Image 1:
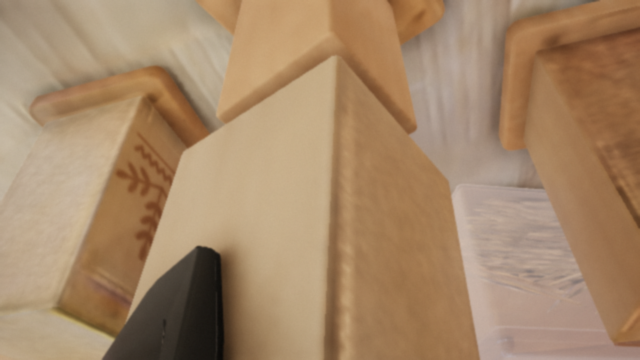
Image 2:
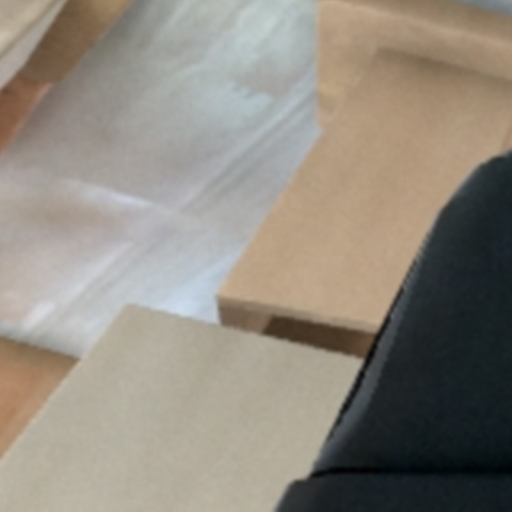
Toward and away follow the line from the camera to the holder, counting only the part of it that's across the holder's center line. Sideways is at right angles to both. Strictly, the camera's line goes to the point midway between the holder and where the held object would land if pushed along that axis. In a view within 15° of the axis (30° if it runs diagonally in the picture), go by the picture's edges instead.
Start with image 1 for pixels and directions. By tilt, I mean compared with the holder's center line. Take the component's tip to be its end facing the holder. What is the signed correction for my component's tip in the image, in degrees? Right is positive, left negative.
-3°

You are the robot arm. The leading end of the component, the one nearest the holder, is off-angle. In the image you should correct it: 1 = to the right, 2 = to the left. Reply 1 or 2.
2

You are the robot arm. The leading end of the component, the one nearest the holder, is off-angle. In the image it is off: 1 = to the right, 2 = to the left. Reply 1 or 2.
1

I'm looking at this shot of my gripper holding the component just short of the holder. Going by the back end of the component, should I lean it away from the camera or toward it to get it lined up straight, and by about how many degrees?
Toward the camera, 2°

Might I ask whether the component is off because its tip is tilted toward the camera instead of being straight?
Yes

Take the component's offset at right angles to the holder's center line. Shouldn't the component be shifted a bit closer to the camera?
Yes
